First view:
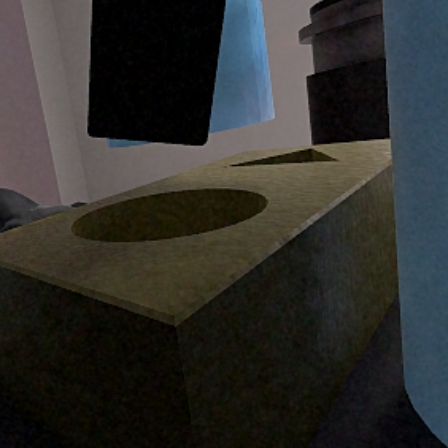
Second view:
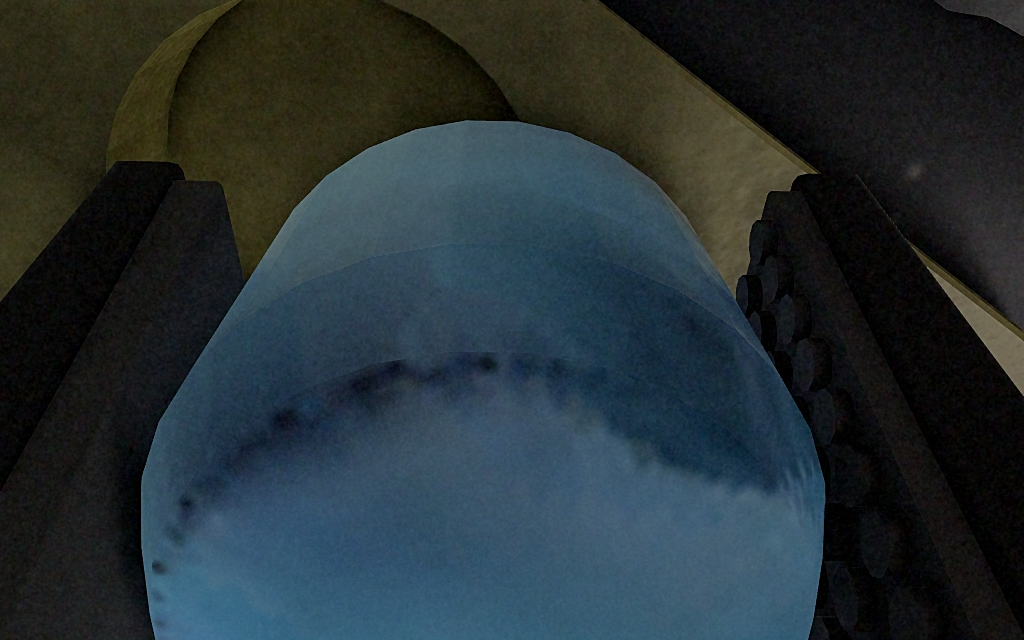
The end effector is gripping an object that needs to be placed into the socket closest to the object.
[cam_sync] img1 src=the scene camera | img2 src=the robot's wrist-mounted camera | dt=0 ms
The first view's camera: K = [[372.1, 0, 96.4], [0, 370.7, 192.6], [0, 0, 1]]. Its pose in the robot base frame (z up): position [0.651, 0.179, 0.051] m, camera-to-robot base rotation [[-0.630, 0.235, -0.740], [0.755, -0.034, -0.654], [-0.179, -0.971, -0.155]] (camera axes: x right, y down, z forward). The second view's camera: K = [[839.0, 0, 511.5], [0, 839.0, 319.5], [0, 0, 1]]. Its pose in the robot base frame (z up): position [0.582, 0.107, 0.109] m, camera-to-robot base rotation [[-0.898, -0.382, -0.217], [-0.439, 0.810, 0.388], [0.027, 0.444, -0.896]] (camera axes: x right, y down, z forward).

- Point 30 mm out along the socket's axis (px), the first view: x=141, y=67
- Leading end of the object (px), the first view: x=186, y=132
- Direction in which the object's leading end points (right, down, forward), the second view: [-0.02, -0.44, 0.90]
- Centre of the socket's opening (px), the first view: x=164, y=210
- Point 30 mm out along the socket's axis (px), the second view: x=245, y=378
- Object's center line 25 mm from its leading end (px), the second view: x=485, y=567
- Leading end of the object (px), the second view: x=489, y=354
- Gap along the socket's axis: 15.0 mm
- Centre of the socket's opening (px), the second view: x=327, y=218
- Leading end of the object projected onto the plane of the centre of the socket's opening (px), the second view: x=488, y=281
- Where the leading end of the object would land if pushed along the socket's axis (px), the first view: x=195, y=192

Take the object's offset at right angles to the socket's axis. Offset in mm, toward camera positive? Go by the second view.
-2.7 mm

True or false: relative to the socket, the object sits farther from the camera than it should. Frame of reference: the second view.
True

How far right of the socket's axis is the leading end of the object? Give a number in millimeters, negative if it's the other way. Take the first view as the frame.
7.5
